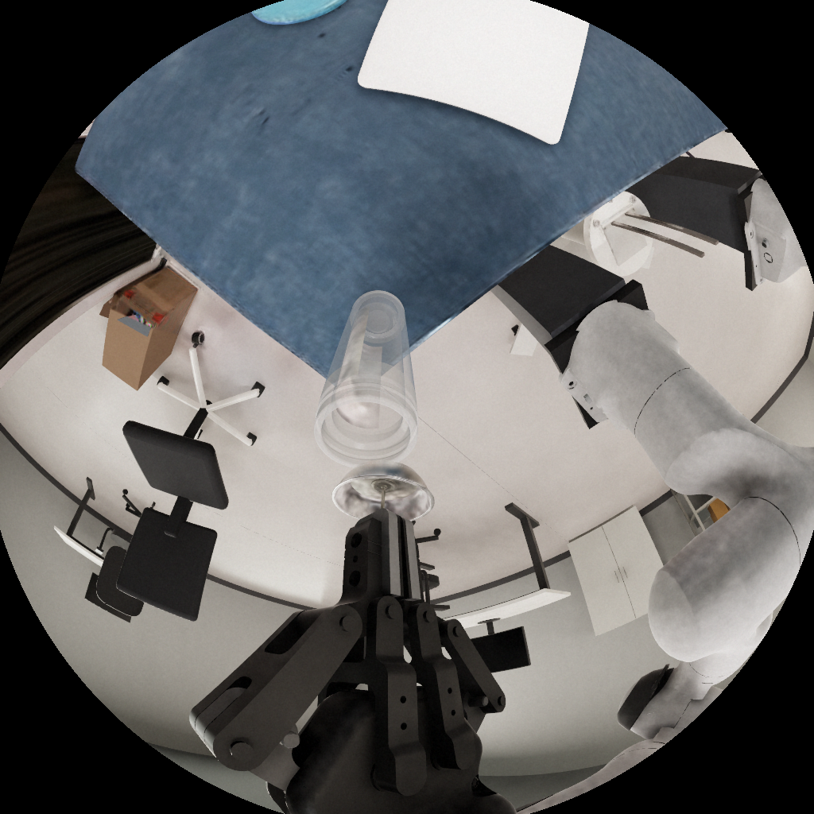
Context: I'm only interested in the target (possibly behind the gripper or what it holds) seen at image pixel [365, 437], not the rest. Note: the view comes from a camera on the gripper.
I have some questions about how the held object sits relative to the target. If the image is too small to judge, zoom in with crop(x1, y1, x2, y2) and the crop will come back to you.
crop(190, 290, 460, 560)
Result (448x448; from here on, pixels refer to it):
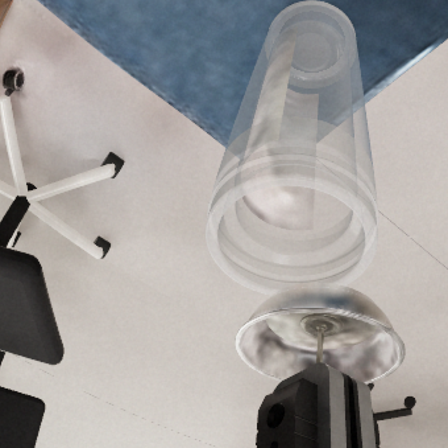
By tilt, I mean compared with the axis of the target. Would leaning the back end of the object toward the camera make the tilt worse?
No
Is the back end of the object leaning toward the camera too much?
No
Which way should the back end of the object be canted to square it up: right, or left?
It should be canted right.
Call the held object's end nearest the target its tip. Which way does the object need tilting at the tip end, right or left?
Left
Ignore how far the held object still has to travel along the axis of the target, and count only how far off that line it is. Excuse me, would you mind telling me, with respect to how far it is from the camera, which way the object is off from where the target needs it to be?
Too near the camera
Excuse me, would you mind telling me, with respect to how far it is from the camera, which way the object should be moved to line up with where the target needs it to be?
Farther from the camera
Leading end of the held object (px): [322, 310]
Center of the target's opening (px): [291, 245]
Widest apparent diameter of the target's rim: 149 px
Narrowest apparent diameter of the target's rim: 104 px
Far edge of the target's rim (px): [291, 292]
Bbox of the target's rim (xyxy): [216, 187, 366, 292]
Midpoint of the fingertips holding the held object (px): [320, 407]
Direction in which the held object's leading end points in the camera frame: [0.01, -0.69, 0.73]
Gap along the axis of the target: 34 mm
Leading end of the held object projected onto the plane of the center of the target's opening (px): [321, 229]
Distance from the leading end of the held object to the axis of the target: 13 mm
